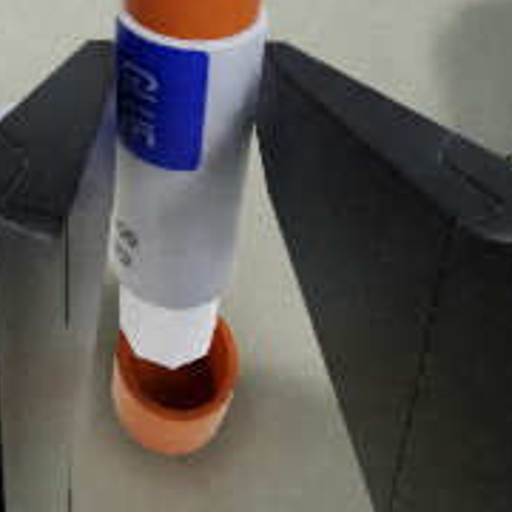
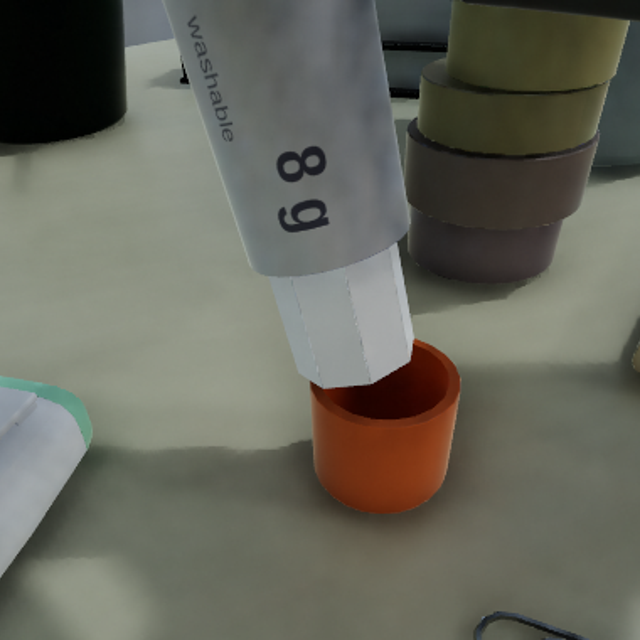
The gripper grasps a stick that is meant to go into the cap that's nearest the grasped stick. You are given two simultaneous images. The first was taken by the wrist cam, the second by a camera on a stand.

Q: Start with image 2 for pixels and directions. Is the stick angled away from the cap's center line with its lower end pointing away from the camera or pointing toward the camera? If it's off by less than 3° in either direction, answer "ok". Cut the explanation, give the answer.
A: toward
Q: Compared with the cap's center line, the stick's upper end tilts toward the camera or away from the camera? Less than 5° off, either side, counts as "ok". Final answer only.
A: away
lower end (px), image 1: (167, 323)
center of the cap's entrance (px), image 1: (177, 353)
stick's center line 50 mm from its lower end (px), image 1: (184, 93)
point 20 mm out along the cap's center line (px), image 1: (188, 303)
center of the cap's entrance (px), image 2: (384, 376)
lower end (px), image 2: (356, 354)
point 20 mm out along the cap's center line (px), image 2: (391, 246)
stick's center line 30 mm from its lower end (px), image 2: (300, 128)
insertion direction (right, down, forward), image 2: [0.04, 0.75, 0.66]
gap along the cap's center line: 3 mm
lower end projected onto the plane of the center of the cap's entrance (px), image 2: (355, 373)
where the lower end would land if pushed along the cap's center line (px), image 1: (166, 331)
